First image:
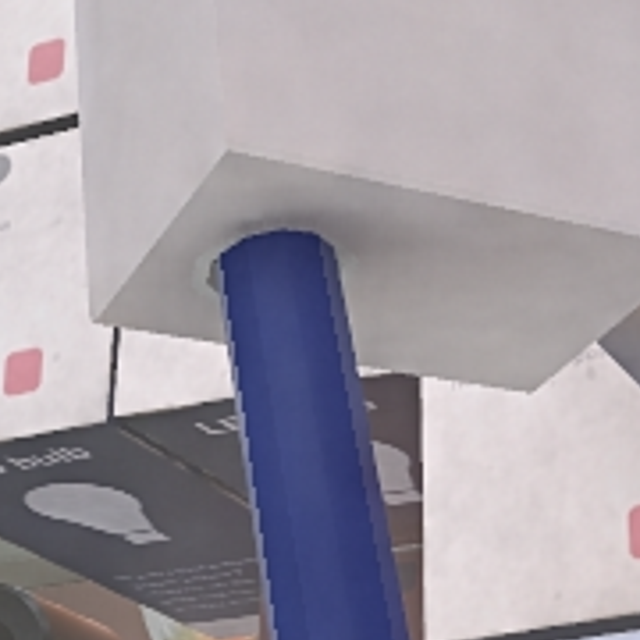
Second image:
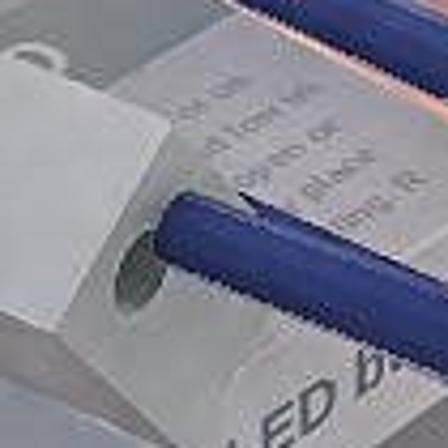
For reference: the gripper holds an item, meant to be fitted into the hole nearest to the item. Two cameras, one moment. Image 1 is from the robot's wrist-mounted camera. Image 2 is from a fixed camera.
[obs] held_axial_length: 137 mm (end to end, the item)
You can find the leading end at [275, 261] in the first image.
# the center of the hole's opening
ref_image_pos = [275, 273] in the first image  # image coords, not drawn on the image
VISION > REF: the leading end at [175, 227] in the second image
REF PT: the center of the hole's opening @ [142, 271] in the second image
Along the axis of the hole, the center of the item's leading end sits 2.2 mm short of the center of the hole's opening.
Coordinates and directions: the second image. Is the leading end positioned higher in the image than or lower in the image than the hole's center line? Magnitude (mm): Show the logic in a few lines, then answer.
Leading end at [175, 227], hole at [142, 271]
Gap along the axis ≈ 2.2 mm
Pushed straight in, it lands at [157, 219]
Its miss has a component of 53.6 px toward the top of the picture
Scale that way ≈ 10.16 px/mm
Offset = 53.6 / 10.16 = 5.3 mm
Answer: 5.3 mm higher
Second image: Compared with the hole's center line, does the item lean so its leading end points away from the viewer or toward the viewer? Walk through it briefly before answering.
Leading end at [175, 227]
20 mm back along its center line: [347, 295]
If it were straight, that would be at [340, 296]
The difference has a component of 6.7 px away from the viewer
At about 4.73 px/mm, that's 6.7 / 4.73 = 1.4 mm
Its tail end leans asin(1.4 / 20) = 4° that way, so its leading end points toward the viewer
Answer: toward
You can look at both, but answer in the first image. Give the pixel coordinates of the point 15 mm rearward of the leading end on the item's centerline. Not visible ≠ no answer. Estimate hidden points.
[310, 467]
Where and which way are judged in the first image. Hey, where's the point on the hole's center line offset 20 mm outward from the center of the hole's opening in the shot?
[297, 543]
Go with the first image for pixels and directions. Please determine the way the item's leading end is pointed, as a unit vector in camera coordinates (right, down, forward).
[-0.17, -0.93, 0.33]
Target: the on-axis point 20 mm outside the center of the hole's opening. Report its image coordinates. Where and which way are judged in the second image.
[306, 341]
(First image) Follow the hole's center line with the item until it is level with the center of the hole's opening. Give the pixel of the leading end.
[273, 232]
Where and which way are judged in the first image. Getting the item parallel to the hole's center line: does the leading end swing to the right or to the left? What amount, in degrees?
4 deg right
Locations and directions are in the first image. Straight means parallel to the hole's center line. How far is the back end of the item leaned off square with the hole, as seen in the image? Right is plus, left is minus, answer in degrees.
4°
